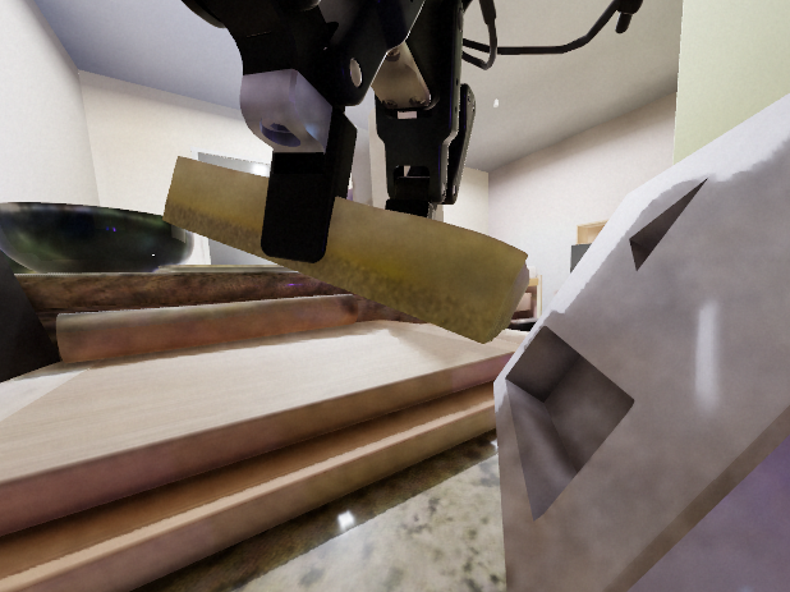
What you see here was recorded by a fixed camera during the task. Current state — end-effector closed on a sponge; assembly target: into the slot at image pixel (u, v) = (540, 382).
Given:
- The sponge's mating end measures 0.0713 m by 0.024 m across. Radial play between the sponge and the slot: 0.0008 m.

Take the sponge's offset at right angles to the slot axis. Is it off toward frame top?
Yes

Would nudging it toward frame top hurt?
Yes

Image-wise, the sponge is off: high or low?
High

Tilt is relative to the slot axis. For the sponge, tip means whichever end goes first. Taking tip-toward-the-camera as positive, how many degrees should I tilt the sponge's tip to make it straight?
-10 degrees

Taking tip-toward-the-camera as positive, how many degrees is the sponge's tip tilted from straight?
10 degrees

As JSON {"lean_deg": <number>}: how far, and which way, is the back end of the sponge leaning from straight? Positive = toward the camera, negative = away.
{"lean_deg": -10}

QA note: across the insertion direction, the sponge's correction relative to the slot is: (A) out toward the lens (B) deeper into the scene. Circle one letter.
A

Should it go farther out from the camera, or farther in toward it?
Farther in toward the camera, 14 mm.

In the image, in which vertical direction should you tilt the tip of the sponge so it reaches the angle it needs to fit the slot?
Down

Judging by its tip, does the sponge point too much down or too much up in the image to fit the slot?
up
